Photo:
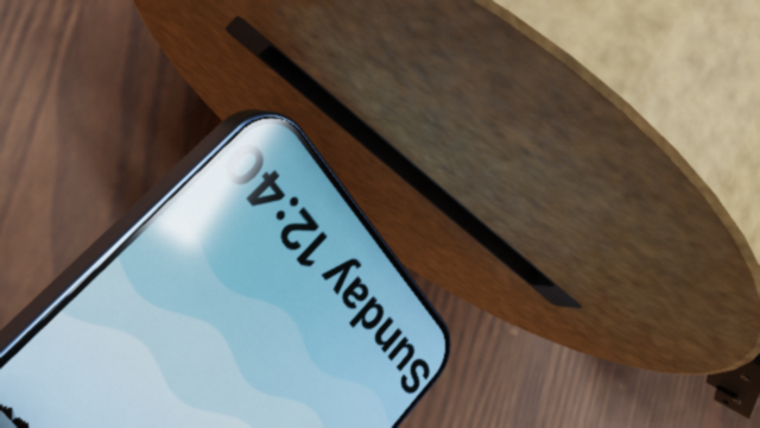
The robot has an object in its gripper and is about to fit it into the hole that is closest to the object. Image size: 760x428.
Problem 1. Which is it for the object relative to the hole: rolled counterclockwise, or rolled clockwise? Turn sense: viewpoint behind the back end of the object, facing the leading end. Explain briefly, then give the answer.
Across its leading end, its midline runs from [279, 107] to [445, 330]
Matched to the hole, that would run from [260, 110] to [470, 338]
So it's rolled about 17° clockwise
Final answer: Clockwise
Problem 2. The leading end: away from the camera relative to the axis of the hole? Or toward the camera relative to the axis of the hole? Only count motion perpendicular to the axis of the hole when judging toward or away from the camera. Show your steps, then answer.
Leading end at [370, 229], hole at [412, 175]
Gap along the axis ≈ 12.5 mm
Pushed straight in, it lands at [402, 182]
Its miss has a component of 11.5 px away from the camera
Scale that way ≈ 1.49 px/mm
Offset = 11.5 / 1.49 = 7.7 mm
Final answer: Away
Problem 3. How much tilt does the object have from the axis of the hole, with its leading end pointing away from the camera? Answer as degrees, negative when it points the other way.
4
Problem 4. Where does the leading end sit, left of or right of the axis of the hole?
Left
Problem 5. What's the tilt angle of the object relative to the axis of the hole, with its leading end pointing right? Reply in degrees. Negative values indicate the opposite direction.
8
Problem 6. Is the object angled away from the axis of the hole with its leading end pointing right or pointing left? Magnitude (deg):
Right, 8°
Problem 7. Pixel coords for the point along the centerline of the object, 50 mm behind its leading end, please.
[199, 412]
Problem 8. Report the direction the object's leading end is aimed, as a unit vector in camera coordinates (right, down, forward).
[0.65, -0.69, 0.32]
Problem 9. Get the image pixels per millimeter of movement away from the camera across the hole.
1.6
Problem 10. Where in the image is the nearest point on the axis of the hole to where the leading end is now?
[379, 223]
